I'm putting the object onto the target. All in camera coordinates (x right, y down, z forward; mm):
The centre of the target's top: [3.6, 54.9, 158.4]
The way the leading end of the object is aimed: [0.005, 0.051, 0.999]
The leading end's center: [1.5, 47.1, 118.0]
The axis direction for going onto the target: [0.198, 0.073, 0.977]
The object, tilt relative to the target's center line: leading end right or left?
Left
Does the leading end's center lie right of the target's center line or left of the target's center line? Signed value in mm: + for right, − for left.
6.1
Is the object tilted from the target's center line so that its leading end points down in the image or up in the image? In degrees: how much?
Up, 1°
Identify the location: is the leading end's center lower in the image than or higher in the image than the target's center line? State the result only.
Higher
